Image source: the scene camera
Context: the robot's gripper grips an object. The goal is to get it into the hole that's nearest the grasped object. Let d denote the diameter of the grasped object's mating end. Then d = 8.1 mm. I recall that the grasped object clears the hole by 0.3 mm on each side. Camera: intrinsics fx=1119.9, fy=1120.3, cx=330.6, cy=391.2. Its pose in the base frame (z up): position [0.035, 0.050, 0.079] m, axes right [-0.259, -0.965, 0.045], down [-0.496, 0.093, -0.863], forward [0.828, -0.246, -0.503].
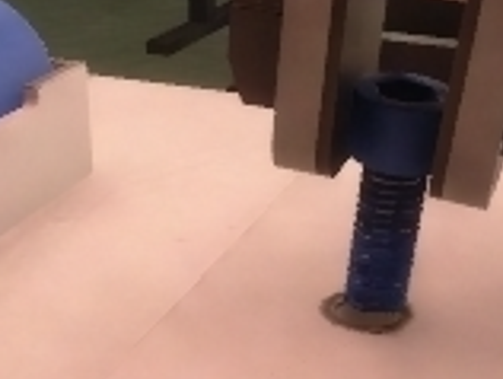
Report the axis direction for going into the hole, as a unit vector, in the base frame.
[0.00, 0.00, -1.00]

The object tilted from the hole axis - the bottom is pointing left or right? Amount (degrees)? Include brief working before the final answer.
Bottom at (374, 300)
20 mm back along its center line: (397, 155)
If it were straight, that would be at (385, 149)
The difference has a component of 12.6 px right
At about 8.39 px/mm, that's 12.6 / 8.39 = 1.5 mm
Its back end leans asin(1.5 / 20) = 4° that way, so its bottom points left
So: left, 4°

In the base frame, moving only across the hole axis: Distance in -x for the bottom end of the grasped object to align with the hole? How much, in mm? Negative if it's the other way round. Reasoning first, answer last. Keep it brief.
Move right ≈ -0.7 mm, along [-0.32, -0.95, 0.00]
Move away from the camera ≈ 0.5 mm, along [0.95, -0.32, 0.00]
x: -0.7 × -0.32 + 0.5 × 0.95 = 0.7 mm
So: -0.7

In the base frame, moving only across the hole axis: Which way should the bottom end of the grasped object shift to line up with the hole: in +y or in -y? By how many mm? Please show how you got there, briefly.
Move right ≈ -0.7 mm, along [-0.32, -0.95, 0.00]
Move away from the camera ≈ 0.5 mm, along [0.95, -0.32, 0.00]
y: -0.7 × -0.95 + 0.5 × -0.32 = 0.5 mm
So: +y, 0.5 mm

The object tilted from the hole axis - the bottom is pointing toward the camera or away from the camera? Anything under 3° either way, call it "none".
away

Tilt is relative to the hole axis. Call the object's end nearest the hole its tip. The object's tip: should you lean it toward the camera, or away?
toward

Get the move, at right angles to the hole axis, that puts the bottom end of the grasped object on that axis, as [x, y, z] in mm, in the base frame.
[0.7, 0.5, 0.0]

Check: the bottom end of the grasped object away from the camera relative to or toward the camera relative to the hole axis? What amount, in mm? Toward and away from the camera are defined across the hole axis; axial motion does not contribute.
toward, 0.5 mm
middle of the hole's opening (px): (368, 311)
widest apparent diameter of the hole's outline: 68 px
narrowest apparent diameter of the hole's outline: 30 px
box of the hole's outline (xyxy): [334, 296, 402, 326]
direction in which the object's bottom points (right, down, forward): [-0.11, 0.81, 0.58]
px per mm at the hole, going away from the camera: 3.4
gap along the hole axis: 1.8 mm
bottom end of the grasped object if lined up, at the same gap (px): (369, 298)
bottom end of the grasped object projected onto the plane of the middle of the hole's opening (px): (373, 313)
